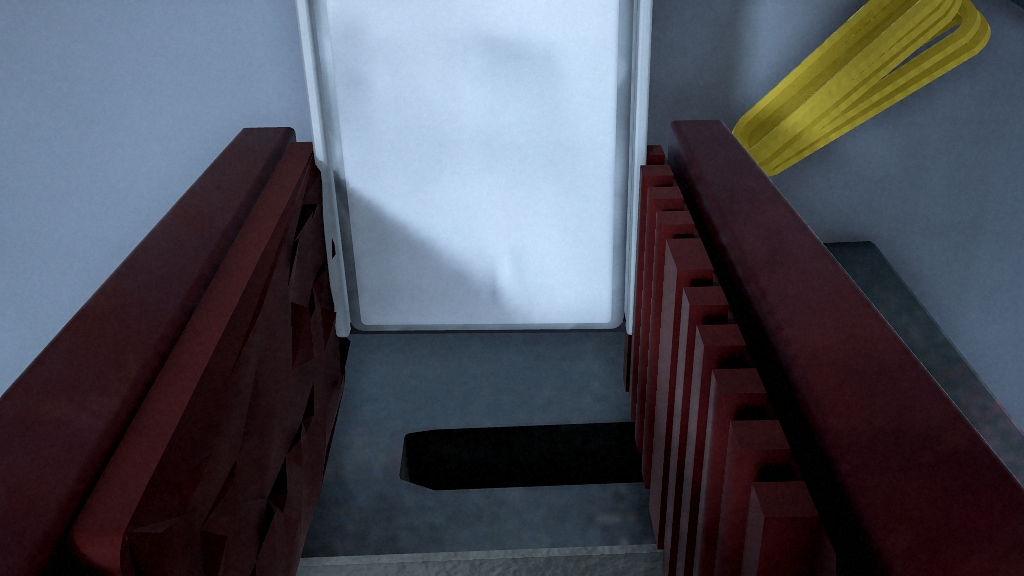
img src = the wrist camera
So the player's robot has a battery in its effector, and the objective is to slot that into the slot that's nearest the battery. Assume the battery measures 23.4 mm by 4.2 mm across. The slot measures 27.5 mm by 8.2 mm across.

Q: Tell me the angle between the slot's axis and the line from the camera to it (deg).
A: 52°
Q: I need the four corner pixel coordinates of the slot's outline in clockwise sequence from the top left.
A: (405,430), (718,418), (739,478), (397,491)
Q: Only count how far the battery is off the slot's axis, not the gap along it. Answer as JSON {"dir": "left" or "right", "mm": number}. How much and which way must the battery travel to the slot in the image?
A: {"dir": "right", "mm": 5.8}
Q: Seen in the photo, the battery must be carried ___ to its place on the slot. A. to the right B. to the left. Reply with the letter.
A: A
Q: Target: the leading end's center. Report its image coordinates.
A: (488,330)
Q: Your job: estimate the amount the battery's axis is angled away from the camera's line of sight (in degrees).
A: 60°
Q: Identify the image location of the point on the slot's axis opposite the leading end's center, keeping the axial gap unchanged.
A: (562,328)
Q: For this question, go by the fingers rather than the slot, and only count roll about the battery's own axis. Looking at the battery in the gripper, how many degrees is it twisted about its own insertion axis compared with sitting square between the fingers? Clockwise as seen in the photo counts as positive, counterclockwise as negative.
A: 2°
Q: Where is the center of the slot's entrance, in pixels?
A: (564,453)
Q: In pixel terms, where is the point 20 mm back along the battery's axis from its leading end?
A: (477,78)
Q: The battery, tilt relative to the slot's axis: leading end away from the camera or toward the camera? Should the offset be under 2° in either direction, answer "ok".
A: ok
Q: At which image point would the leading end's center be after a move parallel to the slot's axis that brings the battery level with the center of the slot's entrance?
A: (495,455)
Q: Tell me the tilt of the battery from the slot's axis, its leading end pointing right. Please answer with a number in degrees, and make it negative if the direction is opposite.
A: -1
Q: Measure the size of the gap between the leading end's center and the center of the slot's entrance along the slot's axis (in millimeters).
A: 12.2 mm
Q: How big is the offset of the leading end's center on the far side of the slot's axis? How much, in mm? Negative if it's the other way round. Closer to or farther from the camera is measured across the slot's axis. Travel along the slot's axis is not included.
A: +0.1
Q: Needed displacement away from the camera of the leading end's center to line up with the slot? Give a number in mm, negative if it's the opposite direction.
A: -0.1
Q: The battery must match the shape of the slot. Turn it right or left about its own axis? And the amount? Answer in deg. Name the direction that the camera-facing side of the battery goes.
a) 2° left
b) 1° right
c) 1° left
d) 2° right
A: d
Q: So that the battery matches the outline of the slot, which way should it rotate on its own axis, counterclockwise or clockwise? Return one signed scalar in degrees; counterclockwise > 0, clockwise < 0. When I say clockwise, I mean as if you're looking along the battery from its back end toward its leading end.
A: +2
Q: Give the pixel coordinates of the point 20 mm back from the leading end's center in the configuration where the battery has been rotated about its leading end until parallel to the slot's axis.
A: (473,80)
